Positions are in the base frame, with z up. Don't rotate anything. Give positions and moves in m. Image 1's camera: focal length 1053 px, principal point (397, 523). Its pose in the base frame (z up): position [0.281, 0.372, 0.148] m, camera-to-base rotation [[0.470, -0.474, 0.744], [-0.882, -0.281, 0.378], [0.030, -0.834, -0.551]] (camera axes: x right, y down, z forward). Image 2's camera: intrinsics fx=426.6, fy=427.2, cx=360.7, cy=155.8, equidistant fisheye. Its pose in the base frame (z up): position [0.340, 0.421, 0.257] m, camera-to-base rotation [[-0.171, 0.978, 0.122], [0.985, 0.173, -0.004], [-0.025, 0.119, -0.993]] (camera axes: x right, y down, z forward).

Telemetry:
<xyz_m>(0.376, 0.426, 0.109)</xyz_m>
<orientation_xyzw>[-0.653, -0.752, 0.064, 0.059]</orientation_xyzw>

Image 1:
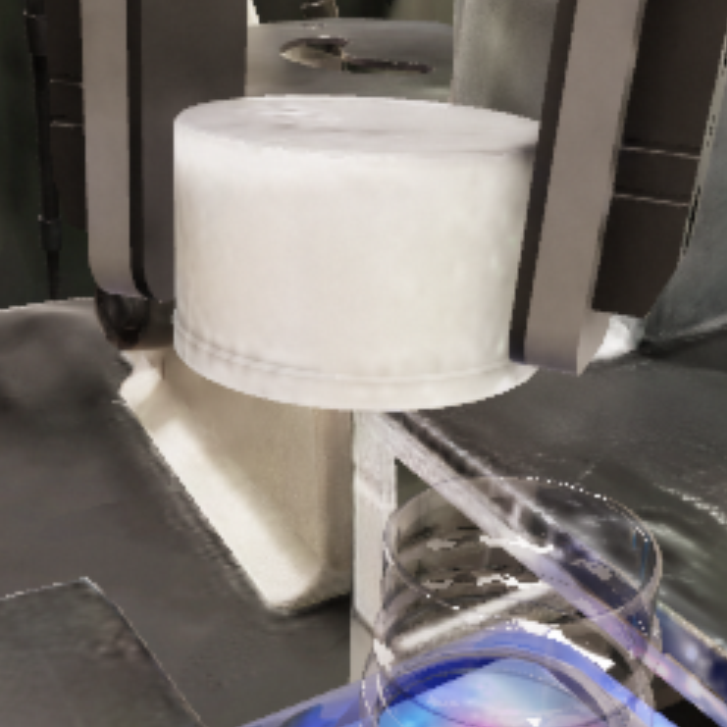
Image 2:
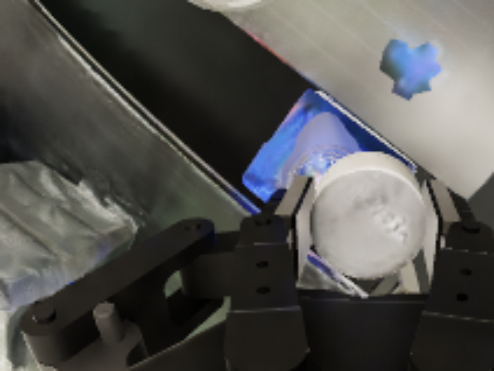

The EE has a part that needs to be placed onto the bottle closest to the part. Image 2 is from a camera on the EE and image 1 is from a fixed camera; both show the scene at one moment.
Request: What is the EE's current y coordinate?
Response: 0.426
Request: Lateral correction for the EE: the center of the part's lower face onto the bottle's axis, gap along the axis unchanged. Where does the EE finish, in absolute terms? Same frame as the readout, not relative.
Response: (0.382, 0.407, 0.109)
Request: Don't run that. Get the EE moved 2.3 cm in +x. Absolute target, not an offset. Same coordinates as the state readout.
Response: (0.399, 0.426, 0.109)
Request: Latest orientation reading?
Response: [-0.653, -0.752, 0.064, 0.059]
